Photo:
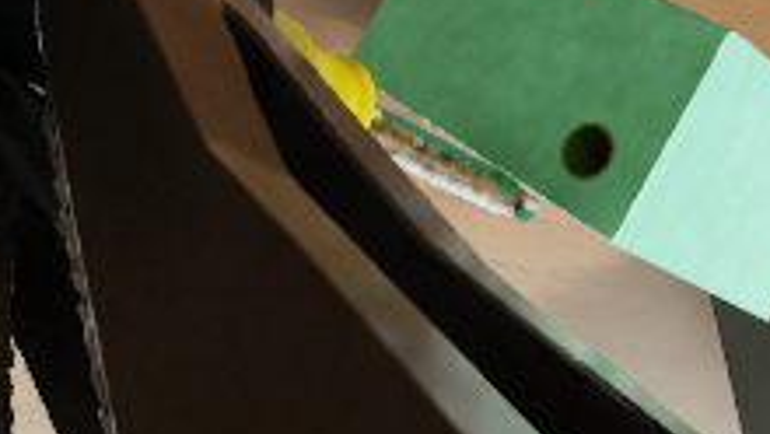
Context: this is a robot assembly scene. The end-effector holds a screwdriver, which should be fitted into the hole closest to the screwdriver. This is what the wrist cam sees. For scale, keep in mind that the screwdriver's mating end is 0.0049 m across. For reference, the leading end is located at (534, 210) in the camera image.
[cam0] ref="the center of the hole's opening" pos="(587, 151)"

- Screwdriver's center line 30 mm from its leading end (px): (418, 151)
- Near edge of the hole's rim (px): (608, 161)
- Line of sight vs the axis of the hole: 34.3°
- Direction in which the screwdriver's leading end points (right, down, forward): [0.49, 0.40, 0.77]
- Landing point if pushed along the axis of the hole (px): (542, 214)
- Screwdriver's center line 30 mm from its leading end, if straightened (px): (393, 141)

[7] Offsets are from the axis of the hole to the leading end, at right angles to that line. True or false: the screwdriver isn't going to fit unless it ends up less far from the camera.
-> True

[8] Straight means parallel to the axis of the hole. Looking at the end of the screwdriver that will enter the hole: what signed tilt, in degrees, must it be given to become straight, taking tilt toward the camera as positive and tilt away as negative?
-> 7.1°

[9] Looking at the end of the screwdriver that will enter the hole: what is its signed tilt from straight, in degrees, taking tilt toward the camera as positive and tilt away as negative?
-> -7.1°
